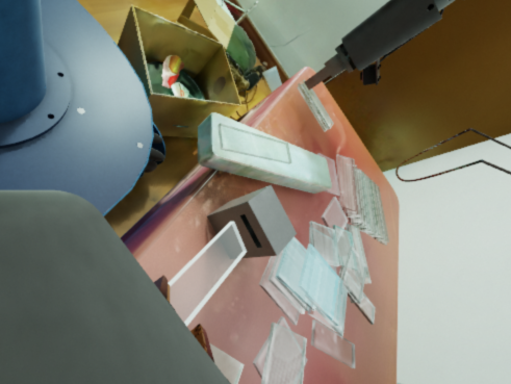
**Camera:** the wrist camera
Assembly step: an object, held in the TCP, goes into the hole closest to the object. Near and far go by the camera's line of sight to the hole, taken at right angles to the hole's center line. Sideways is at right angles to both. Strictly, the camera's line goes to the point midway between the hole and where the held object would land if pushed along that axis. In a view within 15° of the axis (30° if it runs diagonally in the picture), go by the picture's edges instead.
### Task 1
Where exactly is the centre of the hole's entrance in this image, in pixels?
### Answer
(251, 231)
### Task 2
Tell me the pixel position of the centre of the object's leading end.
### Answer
(238, 236)
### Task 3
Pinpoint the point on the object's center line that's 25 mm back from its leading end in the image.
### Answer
(217, 260)
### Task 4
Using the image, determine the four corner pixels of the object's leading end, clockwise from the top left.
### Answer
(230, 221), (234, 221), (247, 251), (242, 250)
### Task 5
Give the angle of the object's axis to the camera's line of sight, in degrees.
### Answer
56
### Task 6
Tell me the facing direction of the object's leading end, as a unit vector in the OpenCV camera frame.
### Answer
[0.58, -0.46, 0.68]
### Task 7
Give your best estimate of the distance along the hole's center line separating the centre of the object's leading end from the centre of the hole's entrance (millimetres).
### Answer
11.9
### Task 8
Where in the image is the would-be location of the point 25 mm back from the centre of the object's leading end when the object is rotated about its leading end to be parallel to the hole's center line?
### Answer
(215, 256)
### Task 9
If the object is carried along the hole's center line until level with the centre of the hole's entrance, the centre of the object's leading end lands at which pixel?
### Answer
(248, 228)
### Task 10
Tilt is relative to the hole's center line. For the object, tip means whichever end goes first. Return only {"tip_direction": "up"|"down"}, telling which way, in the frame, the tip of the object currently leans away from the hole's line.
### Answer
{"tip_direction": "up"}
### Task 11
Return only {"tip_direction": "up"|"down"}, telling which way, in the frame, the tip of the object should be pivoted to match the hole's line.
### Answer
{"tip_direction": "down"}
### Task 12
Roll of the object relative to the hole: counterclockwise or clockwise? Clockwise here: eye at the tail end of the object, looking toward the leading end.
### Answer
Clockwise
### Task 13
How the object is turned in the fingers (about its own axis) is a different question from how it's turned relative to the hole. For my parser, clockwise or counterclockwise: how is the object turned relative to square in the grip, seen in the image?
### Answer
clockwise
